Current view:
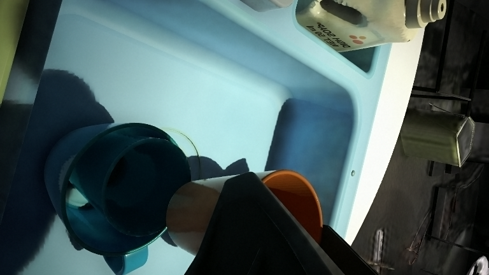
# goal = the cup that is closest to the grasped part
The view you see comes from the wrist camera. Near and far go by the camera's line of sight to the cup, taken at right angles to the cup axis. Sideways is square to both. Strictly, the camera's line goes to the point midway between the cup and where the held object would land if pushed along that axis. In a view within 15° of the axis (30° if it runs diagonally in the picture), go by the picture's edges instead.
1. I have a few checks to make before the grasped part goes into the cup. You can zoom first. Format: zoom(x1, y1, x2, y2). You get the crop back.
zoom(90, 65, 300, 275)
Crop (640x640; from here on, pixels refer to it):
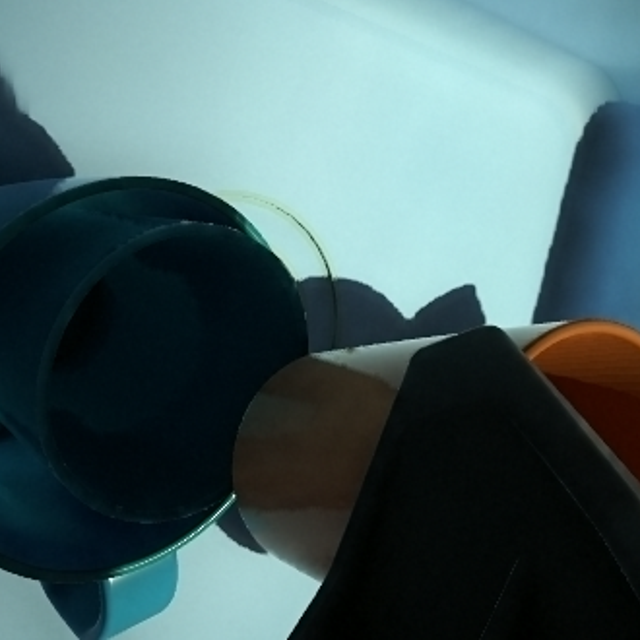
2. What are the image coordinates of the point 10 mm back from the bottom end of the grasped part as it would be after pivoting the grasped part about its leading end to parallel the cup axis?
[366, 480]
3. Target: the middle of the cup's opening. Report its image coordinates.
[186, 374]
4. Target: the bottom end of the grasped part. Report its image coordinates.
[321, 457]
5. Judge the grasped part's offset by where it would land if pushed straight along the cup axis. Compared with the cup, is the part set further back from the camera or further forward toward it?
Further back
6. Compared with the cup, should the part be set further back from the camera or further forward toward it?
Further forward
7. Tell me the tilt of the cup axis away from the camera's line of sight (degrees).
35.9 deg
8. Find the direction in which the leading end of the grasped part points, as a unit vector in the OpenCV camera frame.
[-0.67, 0.05, 0.74]
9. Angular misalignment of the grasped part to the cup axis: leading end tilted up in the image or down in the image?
Down
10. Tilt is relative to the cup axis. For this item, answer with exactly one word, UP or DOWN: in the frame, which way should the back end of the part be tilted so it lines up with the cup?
DOWN
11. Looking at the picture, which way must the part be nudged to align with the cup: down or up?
Up
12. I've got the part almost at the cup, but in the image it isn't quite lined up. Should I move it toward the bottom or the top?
top
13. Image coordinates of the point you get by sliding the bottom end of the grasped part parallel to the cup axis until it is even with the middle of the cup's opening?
[295, 444]
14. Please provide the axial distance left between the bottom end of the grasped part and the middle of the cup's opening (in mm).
6.4 mm
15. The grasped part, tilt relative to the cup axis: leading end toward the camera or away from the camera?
Away
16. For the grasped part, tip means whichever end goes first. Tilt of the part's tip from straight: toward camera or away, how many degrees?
Away, 8.8°
